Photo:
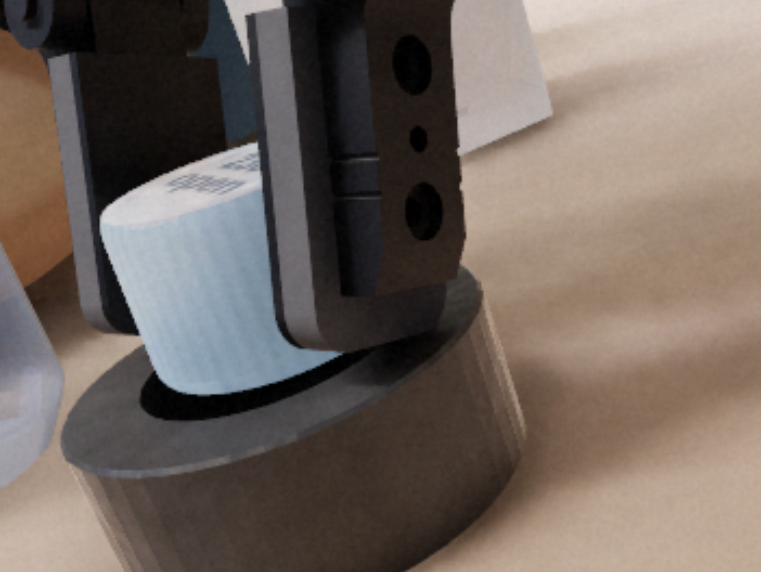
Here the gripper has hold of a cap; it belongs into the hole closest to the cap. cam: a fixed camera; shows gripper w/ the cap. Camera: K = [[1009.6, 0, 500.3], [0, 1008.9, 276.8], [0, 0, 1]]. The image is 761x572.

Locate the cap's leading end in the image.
[284, 329]
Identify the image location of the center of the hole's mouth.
[274, 345]
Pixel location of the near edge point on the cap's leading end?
[303, 374]
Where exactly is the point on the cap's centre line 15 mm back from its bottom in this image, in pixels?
[244, 226]
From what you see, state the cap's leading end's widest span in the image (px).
261
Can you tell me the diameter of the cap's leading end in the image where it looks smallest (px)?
88
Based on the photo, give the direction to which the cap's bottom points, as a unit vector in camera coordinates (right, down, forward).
[0.27, 0.89, 0.36]
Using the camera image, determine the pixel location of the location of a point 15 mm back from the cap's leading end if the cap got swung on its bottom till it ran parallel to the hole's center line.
[243, 226]
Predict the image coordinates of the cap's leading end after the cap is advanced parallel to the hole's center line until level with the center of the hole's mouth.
[287, 337]
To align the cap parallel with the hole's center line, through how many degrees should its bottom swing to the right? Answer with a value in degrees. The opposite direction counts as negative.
0
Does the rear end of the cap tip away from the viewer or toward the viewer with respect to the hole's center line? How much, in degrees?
1° toward
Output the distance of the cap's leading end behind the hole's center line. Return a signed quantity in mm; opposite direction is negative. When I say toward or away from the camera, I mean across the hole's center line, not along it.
1
